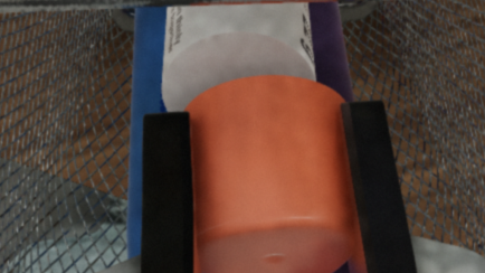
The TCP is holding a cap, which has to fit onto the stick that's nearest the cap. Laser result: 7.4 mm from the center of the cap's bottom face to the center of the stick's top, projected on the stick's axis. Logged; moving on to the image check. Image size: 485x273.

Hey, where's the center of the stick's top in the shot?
[239, 92]
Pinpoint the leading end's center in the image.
[265, 120]
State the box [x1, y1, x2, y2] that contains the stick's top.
[161, 31, 317, 147]
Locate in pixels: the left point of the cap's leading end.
[180, 125]
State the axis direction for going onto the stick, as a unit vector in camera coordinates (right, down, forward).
[-0.06, -0.70, 0.71]
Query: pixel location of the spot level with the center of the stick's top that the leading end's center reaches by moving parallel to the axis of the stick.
[264, 91]
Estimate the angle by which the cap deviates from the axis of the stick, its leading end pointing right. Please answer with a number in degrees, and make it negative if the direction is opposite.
-1
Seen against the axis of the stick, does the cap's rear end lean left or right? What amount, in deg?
right, 1°
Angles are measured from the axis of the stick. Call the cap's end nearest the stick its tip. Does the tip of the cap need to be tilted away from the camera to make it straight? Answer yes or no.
yes
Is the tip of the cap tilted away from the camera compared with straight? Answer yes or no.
no
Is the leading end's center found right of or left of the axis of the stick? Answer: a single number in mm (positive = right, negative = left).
4.2
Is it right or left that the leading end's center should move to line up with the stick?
left
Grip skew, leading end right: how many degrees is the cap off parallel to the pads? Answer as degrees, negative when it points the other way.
1
